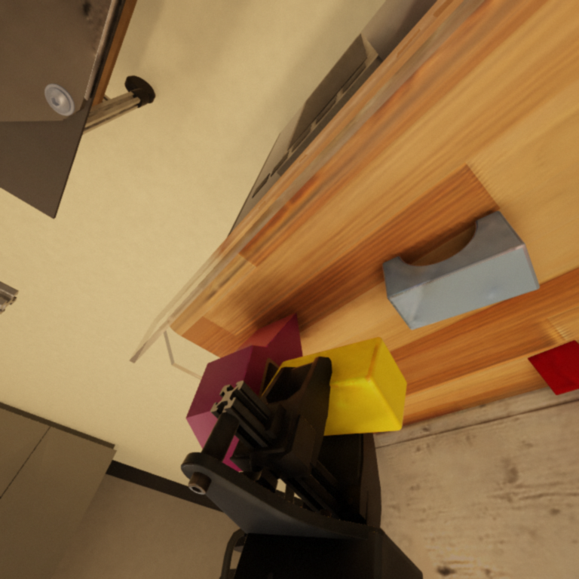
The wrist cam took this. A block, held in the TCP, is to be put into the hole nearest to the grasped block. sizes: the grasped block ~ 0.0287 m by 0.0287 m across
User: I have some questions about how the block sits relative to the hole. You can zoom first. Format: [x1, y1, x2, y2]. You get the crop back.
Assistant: [220, 260, 450, 490]
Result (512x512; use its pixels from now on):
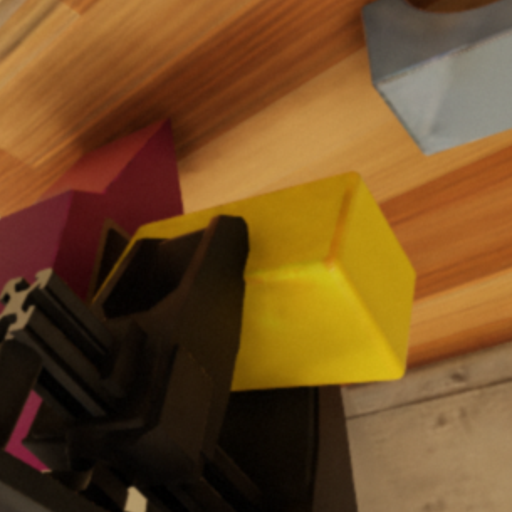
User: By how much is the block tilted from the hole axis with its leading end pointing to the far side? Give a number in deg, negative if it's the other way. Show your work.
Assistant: Leading end at (144, 307)
50 mm back along its center line: (332, 275)
If it were straight, that would be at (332, 256)
The difference has a component of 4.8 px to the near side
At about 1.87 px/mm, that's 4.8 / 1.87 = 2.6 mm
Its tail end leans asin(2.6 / 50) = 3° that way, so its leading end points to the far side
Final answer: 3
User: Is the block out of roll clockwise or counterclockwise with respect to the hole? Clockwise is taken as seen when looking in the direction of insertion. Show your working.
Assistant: Across its leading end, its midline runs from (113, 262) to (174, 351)
Matched to the hole, that would run from (106, 278) to (180, 334)
So it's rolled about 18° clockwise
Final answer: Clockwise
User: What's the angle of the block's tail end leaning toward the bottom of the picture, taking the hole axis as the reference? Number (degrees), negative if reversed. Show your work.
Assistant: Leading end at (144, 307)
50 mm back along its center line: (332, 275)
If it were straight, that would be at (332, 256)
The difference has a component of 18.3 px toward the bottom of the picture
At about 5.22 px/mm, that's 18.3 / 5.22 = 3.5 mm
Its tail end leans asin(3.5 / 50) = 4° that way, so its leading end points toward the top of the picture
Final answer: 4
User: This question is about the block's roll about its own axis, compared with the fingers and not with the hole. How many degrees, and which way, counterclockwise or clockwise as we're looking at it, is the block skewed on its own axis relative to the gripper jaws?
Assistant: 8 degrees clockwise
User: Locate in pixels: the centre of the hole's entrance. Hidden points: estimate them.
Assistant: (137, 310)
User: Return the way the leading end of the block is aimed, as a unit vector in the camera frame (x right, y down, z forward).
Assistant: [-0.76, 0.33, 0.56]
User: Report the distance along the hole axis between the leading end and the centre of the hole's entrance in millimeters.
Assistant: 2.3 mm
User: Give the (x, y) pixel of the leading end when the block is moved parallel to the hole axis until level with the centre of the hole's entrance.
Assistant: (137, 309)
